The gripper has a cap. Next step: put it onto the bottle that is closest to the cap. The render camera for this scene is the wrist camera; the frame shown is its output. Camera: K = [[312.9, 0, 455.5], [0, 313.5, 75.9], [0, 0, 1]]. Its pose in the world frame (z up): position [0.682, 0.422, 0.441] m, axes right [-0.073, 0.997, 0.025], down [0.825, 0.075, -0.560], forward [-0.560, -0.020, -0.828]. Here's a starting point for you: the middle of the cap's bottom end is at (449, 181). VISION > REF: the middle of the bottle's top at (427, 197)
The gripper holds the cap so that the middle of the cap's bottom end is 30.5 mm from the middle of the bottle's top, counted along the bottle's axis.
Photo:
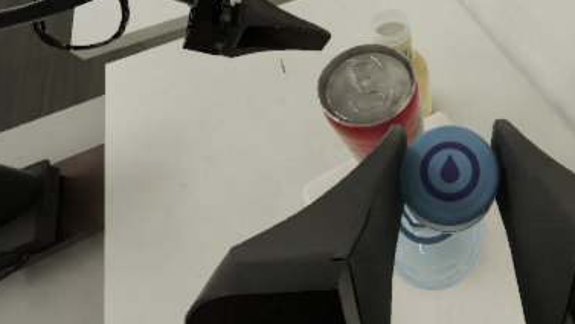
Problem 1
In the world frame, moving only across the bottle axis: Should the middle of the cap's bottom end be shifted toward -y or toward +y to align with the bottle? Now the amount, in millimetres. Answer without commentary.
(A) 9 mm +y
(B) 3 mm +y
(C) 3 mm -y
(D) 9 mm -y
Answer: D

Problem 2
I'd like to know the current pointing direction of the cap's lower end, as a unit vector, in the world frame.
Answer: [-0.01, -0.01, -1.00]

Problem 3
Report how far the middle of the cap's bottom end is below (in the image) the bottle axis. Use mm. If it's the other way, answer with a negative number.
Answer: 2

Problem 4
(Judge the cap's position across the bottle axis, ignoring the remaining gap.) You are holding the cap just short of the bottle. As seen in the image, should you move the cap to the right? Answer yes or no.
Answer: No

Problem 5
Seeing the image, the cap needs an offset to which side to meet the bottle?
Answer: The left

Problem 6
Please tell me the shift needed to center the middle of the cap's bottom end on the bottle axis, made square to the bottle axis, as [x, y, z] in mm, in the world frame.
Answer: [-1.4, -9.1, 0.0]
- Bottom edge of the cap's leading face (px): (448, 233)
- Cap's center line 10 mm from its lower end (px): (449, 173)
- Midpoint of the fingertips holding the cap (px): (448, 150)
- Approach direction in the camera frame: [-0.03, 0.56, 0.83]
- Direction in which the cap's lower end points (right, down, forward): [-0.03, 0.55, 0.83]
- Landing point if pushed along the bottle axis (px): (448, 202)
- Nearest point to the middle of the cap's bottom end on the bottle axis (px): (423, 175)
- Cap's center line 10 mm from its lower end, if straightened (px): (449, 172)
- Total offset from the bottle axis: 9 mm
